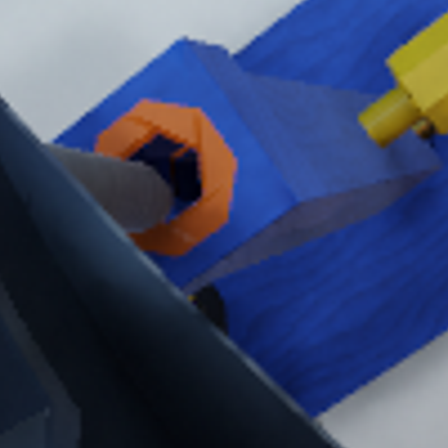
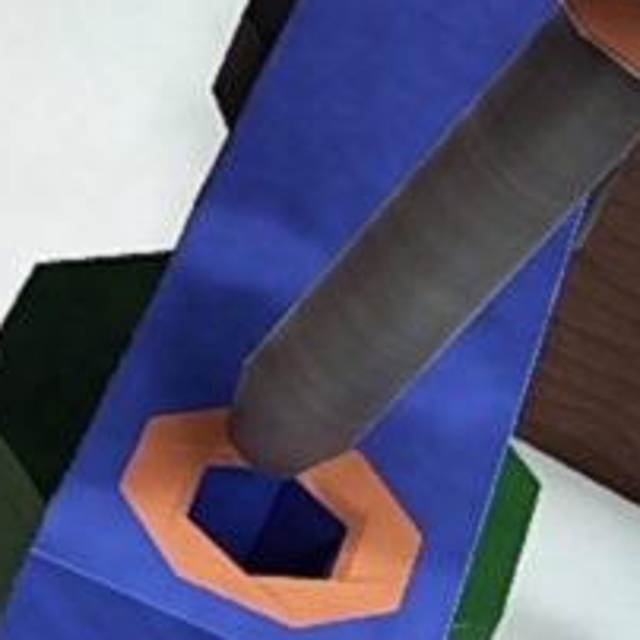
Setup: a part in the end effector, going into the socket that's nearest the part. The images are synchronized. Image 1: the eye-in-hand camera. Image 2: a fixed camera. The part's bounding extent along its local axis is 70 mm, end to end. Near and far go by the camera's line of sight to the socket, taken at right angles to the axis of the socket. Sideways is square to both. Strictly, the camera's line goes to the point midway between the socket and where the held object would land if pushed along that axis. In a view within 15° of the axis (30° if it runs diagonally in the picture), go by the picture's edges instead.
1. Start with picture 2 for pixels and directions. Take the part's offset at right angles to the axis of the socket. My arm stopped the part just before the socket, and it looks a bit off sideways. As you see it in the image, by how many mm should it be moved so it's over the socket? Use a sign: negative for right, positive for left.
-2.8 mm
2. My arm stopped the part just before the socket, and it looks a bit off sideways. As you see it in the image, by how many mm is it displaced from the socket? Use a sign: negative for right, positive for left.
+2.8 mm
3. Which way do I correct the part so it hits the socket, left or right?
right
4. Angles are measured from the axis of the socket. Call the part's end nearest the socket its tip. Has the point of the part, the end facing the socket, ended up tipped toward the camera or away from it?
Toward the camera
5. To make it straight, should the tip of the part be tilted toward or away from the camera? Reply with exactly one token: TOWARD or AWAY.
AWAY
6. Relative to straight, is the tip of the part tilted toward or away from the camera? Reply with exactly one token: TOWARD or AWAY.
TOWARD
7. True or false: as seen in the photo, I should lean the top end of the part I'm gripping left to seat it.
True
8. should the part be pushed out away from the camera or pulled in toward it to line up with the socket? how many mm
pulled in toward the camera, 1.6 mm
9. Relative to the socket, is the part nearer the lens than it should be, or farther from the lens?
Farther
